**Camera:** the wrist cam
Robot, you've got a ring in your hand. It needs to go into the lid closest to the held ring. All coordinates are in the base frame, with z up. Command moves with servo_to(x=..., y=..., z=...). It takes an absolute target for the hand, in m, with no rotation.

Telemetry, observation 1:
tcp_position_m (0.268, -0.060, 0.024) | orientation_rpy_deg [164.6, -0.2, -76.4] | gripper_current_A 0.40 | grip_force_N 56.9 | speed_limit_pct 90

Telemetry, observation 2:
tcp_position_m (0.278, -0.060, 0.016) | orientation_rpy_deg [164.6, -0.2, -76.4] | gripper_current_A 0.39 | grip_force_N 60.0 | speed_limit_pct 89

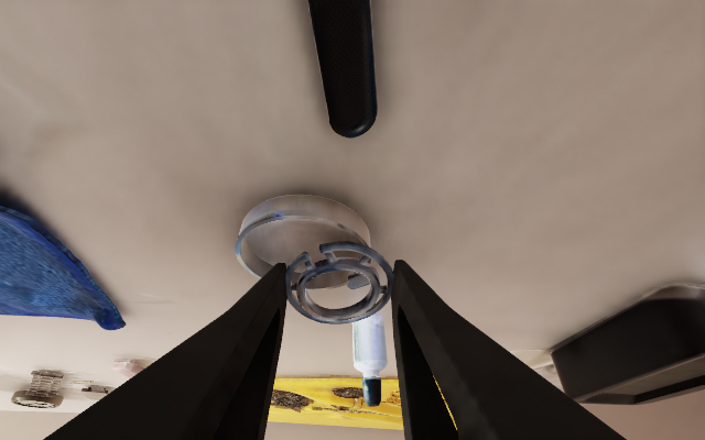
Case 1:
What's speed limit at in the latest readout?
89%

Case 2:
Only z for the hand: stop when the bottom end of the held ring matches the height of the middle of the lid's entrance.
servo_to(x=0.278, y=-0.060, z=0.009)

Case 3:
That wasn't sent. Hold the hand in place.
servo_to(x=0.278, y=-0.060, z=0.016)

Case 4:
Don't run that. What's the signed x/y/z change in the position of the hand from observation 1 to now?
(0.010, 0.000, -0.008)
